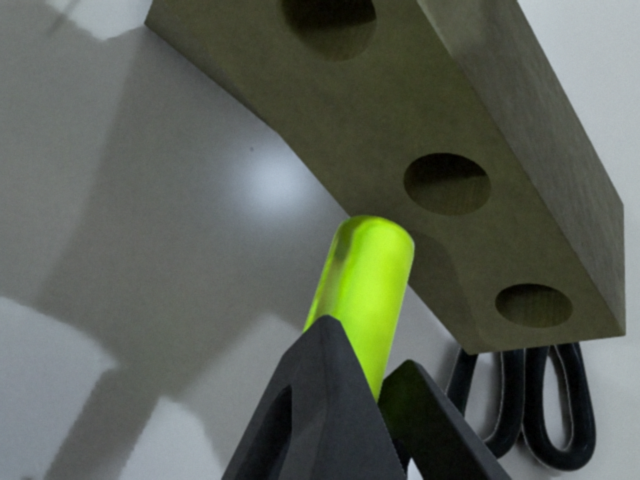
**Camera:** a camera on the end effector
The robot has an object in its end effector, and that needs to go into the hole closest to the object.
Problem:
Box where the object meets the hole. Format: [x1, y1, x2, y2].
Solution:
[240, 90, 550, 400]
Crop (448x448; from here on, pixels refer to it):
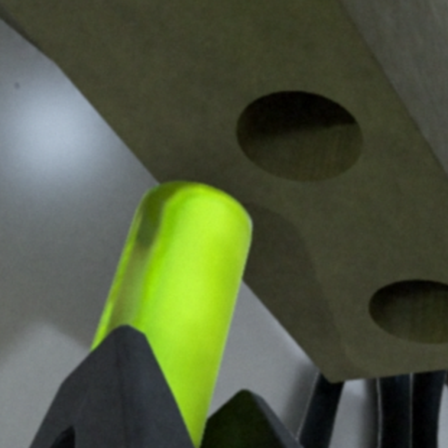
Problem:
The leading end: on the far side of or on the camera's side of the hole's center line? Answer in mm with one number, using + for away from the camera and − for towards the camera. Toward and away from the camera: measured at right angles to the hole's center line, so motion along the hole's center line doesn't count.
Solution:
+8.4
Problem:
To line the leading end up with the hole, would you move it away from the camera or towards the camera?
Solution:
Towards
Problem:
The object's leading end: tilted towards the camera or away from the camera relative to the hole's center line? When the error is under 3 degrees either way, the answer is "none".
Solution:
Towards
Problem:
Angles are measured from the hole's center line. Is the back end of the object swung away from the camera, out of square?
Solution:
Yes
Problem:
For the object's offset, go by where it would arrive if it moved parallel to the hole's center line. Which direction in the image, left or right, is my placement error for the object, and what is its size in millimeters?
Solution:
Left, 11.8 mm
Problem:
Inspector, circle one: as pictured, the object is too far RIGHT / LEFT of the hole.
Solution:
Left
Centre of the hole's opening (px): (298, 138)
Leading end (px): (197, 211)
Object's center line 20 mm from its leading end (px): (163, 329)
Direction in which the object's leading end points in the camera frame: [0.28, -0.82, 0.50]
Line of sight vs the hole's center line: 45.2 degrees
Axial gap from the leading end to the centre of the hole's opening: 11.4 mm
